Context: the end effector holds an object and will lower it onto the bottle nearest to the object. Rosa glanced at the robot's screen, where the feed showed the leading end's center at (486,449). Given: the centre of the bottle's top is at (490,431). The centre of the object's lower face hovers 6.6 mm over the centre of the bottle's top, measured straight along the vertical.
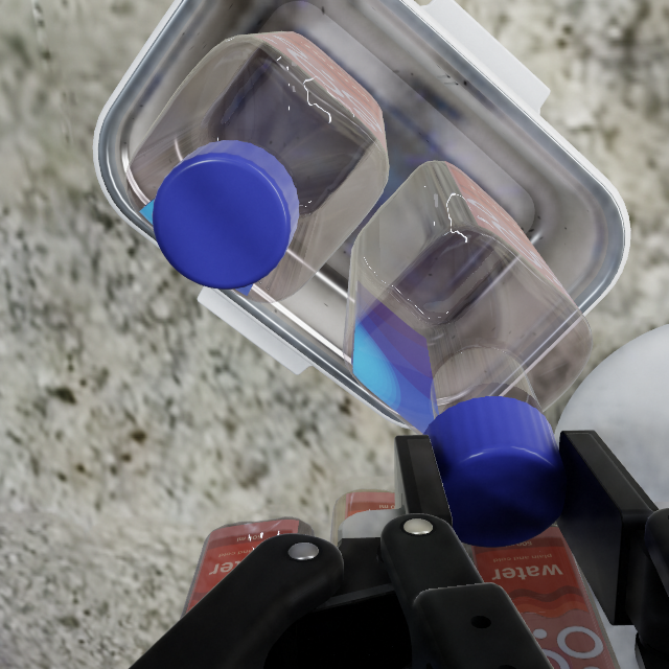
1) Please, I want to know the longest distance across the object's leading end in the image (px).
136
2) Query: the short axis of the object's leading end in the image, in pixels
100
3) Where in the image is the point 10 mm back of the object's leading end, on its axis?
(493,480)
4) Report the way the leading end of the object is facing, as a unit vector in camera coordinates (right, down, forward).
[0.00, -0.55, 0.84]
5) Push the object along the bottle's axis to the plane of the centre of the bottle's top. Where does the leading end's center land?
(482,435)
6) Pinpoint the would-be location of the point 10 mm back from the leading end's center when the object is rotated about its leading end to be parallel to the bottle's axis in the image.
(492,472)
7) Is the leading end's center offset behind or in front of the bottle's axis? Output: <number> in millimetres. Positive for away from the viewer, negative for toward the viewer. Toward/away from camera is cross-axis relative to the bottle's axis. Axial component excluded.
0.3
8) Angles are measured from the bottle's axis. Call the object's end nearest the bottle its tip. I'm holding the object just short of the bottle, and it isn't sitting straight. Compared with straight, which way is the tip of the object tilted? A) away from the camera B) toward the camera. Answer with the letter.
B
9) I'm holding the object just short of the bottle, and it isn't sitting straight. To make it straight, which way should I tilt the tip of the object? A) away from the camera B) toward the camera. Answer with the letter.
A
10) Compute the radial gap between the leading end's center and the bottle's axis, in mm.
2.2
